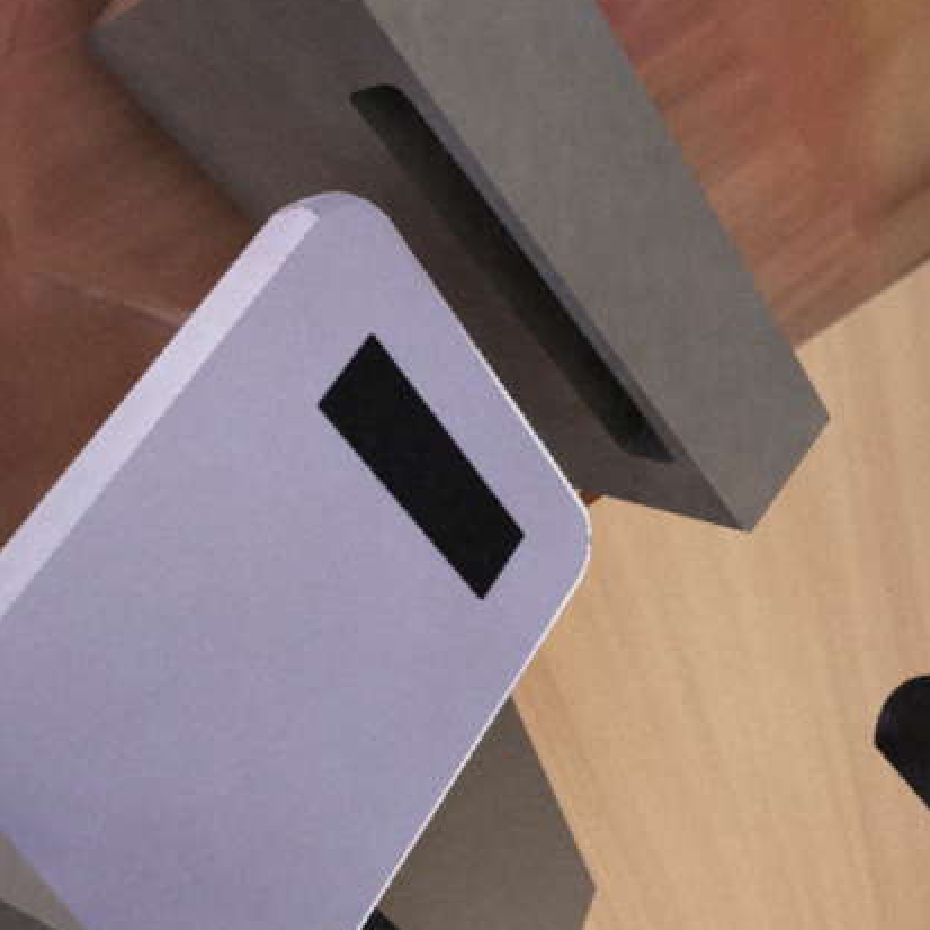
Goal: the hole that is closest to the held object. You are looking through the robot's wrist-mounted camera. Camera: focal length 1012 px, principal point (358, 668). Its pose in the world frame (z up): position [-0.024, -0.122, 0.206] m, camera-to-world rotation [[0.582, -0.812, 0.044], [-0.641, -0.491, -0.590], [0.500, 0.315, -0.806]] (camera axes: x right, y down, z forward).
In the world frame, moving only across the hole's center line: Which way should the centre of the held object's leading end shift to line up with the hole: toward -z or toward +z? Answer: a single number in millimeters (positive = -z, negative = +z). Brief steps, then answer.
Move to the right ≈ 0.4 mm, along [0.00, -0.85, 0.53]
Move further from the camera ≈ -1.7 mm, along [0.00, -0.53, -0.85]
z: 0.4 × 0.53 + -1.7 × -0.85 = 1.7 mm
So: -1.7
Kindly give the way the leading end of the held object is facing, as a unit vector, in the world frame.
[0.98, -0.09, -0.17]
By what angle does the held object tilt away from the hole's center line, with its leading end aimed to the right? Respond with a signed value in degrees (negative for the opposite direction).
0
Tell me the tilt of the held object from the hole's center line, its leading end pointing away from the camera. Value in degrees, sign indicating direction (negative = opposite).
11
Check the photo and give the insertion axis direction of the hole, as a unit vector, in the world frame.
[1.00, 0.00, 0.00]
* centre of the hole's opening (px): (532, 302)
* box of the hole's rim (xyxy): [344, 80, 681, 466]
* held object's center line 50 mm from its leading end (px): (300, 624)
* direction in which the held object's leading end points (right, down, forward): [0.55, -0.80, 0.23]
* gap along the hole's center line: 14.1 mm
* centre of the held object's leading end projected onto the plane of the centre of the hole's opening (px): (528, 304)
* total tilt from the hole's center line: 11°
